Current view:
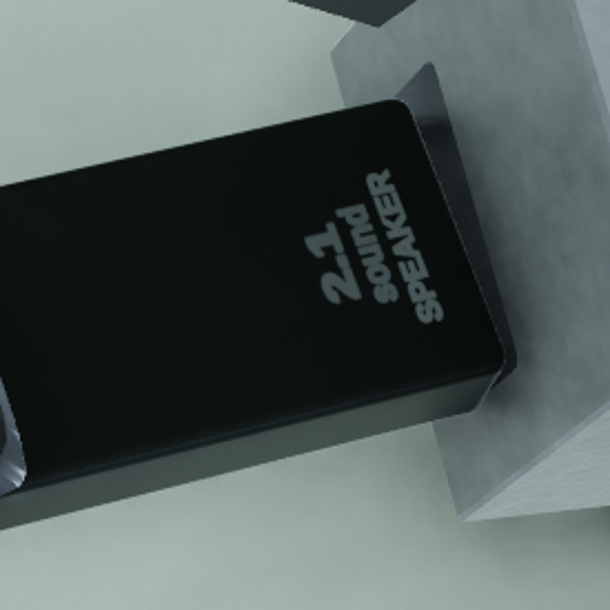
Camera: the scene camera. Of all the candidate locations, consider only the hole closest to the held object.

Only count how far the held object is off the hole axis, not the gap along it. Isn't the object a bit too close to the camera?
Yes

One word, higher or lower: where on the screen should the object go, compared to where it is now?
higher

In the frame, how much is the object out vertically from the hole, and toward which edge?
1.5 mm, toward the bottom edge

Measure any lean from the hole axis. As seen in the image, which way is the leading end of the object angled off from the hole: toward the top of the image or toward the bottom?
top

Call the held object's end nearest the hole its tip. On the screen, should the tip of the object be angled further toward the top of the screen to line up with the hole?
No

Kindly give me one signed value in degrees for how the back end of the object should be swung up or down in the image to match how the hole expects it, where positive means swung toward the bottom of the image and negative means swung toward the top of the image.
-9°

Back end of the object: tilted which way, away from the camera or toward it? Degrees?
Away from the camera, 10°

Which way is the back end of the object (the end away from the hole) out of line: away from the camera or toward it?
Away from the camera

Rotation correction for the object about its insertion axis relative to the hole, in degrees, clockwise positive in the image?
+3

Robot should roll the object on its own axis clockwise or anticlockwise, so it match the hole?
clockwise
